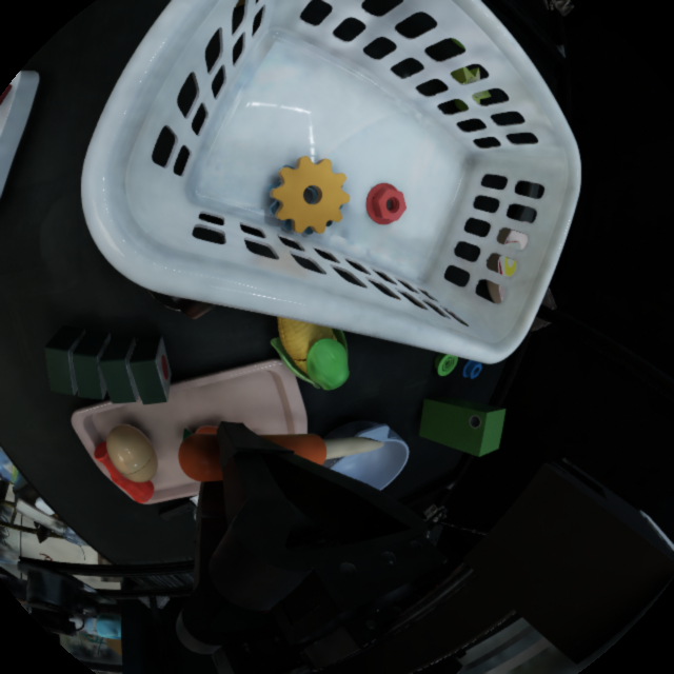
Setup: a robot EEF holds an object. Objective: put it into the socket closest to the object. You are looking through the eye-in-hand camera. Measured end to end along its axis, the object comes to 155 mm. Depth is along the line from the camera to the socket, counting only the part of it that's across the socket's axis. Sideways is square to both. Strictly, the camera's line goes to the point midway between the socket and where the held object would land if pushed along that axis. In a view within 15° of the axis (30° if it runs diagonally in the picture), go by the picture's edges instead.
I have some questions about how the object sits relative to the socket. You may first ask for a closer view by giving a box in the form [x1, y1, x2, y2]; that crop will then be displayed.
[310, 320, 560, 570]
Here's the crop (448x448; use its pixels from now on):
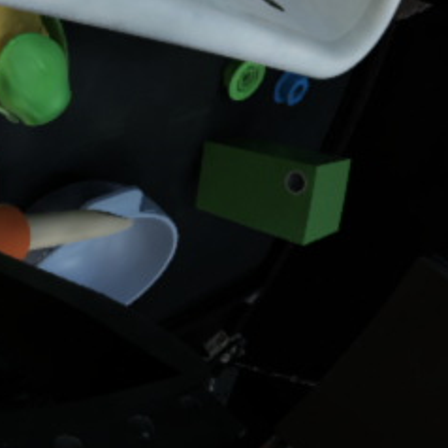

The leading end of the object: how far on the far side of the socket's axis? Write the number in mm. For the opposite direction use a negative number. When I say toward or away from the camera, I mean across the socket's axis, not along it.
-4

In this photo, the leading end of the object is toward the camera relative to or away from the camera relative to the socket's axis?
Toward

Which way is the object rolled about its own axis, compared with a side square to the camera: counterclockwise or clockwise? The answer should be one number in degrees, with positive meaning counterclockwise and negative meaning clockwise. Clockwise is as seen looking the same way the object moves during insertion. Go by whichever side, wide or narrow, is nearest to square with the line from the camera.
-26

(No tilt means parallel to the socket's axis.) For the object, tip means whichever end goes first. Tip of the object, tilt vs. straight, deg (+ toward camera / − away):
-23°

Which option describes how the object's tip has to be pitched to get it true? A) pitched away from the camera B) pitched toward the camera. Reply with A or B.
B

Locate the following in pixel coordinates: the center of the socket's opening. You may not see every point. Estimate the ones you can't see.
(295, 182)

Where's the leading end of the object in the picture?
(120, 219)

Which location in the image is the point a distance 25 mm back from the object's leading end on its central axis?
(90, 223)

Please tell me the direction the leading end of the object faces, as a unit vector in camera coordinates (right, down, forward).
[0.59, 0.23, 0.77]

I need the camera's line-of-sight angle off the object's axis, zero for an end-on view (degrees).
29

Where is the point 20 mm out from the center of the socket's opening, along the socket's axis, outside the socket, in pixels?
(279, 186)

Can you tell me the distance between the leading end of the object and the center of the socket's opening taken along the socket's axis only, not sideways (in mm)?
152

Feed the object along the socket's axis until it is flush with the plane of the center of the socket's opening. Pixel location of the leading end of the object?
(301, 183)

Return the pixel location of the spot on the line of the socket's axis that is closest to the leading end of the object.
(113, 216)
